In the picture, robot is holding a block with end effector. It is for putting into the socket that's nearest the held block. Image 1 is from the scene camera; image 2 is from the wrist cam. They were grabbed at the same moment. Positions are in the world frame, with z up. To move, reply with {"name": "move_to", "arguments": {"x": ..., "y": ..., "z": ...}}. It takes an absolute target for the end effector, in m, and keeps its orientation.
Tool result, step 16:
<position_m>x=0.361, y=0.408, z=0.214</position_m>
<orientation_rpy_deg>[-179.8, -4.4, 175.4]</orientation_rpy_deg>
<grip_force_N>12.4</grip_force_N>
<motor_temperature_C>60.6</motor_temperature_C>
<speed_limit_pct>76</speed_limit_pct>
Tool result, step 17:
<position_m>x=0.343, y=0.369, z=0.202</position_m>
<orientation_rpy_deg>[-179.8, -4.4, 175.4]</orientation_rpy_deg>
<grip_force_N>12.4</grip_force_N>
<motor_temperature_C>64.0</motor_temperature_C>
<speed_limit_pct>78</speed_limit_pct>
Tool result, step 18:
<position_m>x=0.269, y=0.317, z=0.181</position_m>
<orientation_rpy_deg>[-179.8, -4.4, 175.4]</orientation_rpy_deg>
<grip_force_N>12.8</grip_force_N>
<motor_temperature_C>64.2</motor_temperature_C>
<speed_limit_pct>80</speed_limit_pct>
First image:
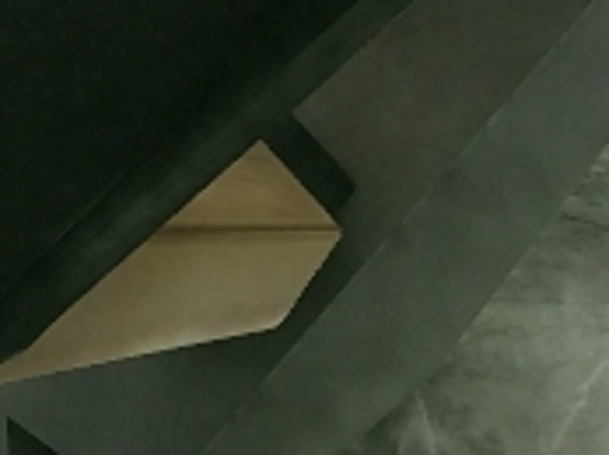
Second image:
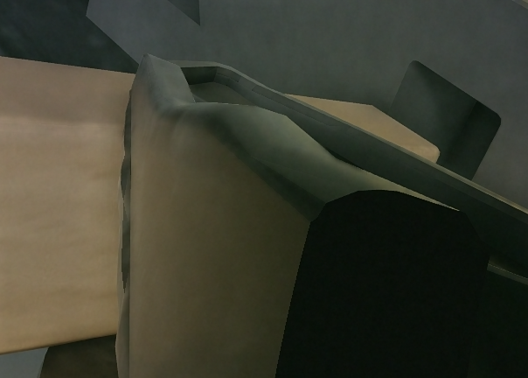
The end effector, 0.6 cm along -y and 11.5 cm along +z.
{"name": "move_to", "arguments": {"x": 0.269, "y": 0.311, "z": 0.296}}

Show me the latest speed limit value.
80%

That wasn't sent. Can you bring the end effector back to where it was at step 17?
{"name": "move_to", "arguments": {"x": 0.343, "y": 0.369, "z": 0.202}}
